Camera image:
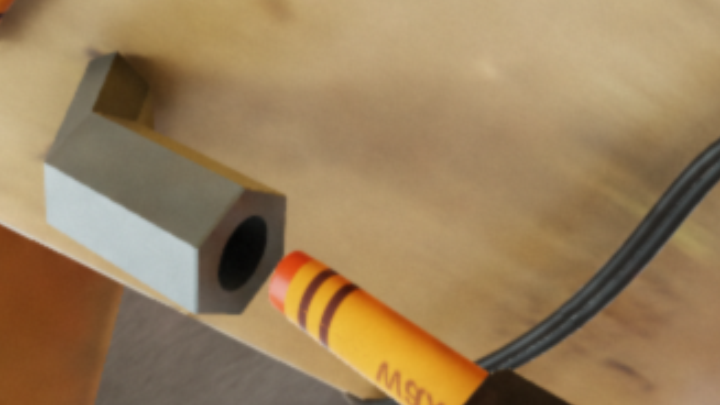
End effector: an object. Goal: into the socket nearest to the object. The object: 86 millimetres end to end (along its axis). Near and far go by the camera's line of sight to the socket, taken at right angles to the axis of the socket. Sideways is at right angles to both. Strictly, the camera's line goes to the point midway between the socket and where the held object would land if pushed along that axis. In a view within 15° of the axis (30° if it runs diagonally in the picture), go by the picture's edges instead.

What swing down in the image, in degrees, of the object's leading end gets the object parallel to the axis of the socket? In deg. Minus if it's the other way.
5
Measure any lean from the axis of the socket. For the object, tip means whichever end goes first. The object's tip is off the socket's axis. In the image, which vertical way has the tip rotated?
Up
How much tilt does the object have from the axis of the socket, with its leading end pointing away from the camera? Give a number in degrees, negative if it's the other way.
12
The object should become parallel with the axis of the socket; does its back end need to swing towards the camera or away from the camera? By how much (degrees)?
Away, 12°
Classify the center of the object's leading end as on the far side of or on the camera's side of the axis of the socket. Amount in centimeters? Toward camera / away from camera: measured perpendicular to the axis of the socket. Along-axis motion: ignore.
Camera's side, 0.06 cm
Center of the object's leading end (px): (286, 276)
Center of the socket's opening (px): (243, 253)
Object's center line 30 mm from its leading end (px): (436, 383)
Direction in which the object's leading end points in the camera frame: [-0.63, -0.22, 0.74]
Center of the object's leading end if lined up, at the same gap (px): (287, 278)
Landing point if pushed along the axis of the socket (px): (241, 252)
